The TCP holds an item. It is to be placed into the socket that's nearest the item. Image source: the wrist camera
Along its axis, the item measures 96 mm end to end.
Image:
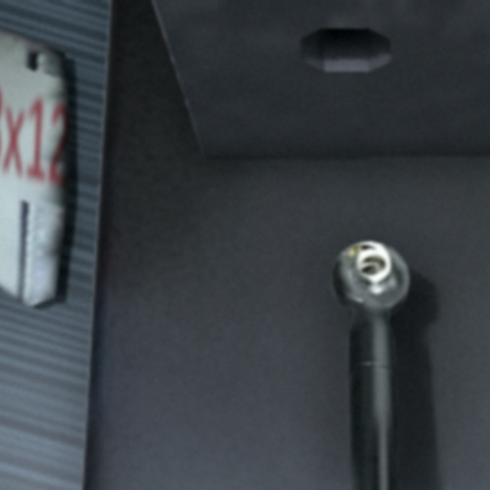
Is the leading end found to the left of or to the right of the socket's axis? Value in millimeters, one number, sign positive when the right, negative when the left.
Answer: 2
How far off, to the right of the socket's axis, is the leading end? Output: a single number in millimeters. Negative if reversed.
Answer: 2
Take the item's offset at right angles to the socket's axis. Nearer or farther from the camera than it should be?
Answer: farther
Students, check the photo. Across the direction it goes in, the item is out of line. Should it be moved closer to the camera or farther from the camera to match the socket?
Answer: Closer
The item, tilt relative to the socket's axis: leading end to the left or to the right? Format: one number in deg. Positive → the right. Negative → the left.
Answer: 0
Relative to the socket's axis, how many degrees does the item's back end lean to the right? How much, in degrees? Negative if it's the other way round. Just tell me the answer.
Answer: 0
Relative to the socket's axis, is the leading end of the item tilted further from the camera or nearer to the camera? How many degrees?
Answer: further, 11°
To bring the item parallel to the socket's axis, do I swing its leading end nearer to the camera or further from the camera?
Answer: nearer
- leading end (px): (369, 248)
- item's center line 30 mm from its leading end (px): (374, 469)
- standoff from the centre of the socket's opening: 22 mm
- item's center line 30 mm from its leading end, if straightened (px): (375, 481)
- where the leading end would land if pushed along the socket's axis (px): (364, 89)
